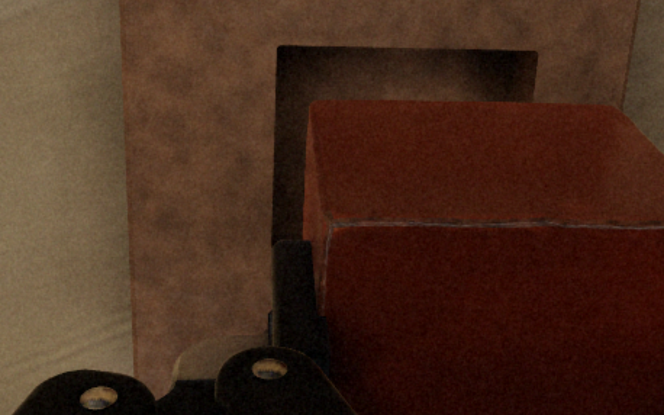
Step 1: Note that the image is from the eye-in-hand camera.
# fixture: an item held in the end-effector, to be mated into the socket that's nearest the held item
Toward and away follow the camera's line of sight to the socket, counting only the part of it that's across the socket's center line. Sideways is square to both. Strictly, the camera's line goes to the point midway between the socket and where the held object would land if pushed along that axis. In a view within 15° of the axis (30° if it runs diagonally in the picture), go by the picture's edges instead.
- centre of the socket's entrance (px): (398, 173)
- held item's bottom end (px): (446, 239)
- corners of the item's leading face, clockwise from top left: (306, 97), (616, 102), (568, 363), (296, 360)
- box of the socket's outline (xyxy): [270, 44, 539, 289]
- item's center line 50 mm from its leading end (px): (505, 395)
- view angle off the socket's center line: 18.3°
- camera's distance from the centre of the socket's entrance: 22.4 cm
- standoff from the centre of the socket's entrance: 38.0 mm
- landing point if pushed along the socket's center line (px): (421, 174)

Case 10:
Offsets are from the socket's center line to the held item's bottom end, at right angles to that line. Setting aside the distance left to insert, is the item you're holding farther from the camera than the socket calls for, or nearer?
Farther

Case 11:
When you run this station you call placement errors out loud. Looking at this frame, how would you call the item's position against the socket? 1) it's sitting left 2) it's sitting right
2

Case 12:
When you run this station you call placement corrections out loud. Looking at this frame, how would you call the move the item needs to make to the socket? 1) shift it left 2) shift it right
1

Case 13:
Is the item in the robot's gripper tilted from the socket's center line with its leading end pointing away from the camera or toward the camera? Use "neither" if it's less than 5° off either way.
neither

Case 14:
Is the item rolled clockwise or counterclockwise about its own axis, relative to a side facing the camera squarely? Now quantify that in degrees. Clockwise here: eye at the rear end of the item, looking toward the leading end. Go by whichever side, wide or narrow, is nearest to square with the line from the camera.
clockwise, 24.2°
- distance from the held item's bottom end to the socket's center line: 4.8 mm
